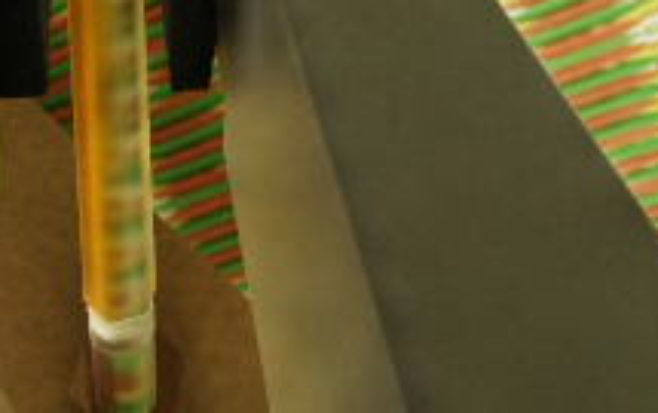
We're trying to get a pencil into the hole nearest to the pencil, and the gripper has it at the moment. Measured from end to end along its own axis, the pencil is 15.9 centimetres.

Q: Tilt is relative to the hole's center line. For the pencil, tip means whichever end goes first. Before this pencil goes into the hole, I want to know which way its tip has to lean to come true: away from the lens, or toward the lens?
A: Away from the lens

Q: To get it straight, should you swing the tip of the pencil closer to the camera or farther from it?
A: farther

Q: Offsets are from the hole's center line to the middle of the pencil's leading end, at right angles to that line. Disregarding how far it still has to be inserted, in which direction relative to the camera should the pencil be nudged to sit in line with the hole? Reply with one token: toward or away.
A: away

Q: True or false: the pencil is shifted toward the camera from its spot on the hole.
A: True

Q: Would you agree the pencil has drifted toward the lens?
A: Yes
